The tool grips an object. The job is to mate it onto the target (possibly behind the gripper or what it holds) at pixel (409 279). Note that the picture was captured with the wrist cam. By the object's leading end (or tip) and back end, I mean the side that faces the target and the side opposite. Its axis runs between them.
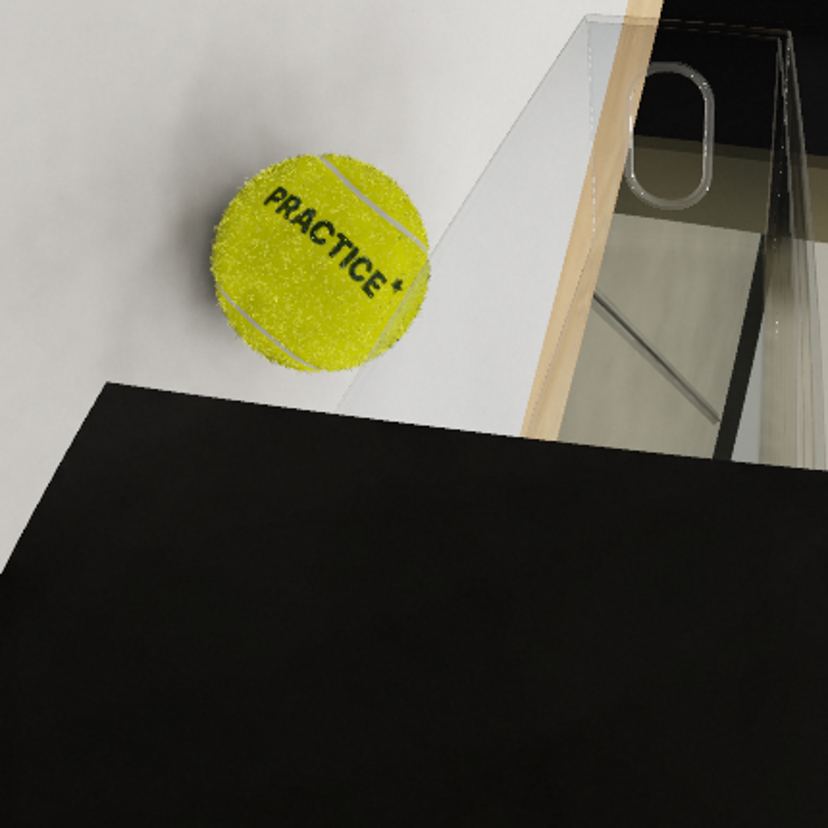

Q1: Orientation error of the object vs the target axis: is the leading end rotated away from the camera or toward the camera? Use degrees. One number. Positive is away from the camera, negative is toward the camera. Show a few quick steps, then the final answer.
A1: If it were straight, the object would be seen about 64° from end-on
It's seen about 77° from end-on
Its back end leans 77 - 64 = 13° away from the camera, so its leading end points toward the camera
Answer: -13
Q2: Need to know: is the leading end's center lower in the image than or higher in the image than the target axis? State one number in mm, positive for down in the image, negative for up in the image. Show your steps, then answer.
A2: Leading end at (514, 306), target at (409, 279)
Gap along the axis ≈ 33.0 mm
Pushed straight on, it lands at (412, 288)
Its miss has a component of 8.6 px down in the image
Scale that way ≈ 3.51 px/mm
Offset = 8.6 / 3.51 = 2.5 mm
Answer: 2.5
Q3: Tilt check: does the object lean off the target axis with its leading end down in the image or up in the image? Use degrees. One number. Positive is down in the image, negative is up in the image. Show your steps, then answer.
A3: Leading end at (514, 306)
50 mm back along its center line: (700, 321)
If it were straight, that would be at (692, 337)
The difference has a component of 18.0 px up in the image
At about 3.92 px/mm, that's 18.0 / 3.92 = 4.6 mm
Its back end leans asin(4.6 / 50) = 5° that way, so its leading end points down in the image
Answer: 5
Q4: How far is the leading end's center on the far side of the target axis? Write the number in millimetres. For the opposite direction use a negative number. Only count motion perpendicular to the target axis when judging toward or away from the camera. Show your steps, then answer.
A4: Leading end at (514, 306), target at (409, 279)
Gap along the axis ≈ 33.0 mm
Pushed straight on, it lands at (412, 288)
Its miss has a component of 4.1 px away from the camera
Scale that way ≈ 1.88 px/mm
Offset = 4.1 / 1.88 = 2.2 mm
Answer: 2.2
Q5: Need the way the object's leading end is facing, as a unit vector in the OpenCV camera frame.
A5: [-0.97, -0.09, 0.23]
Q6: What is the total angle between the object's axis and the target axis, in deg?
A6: 14°
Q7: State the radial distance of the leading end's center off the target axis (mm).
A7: 3.3 mm
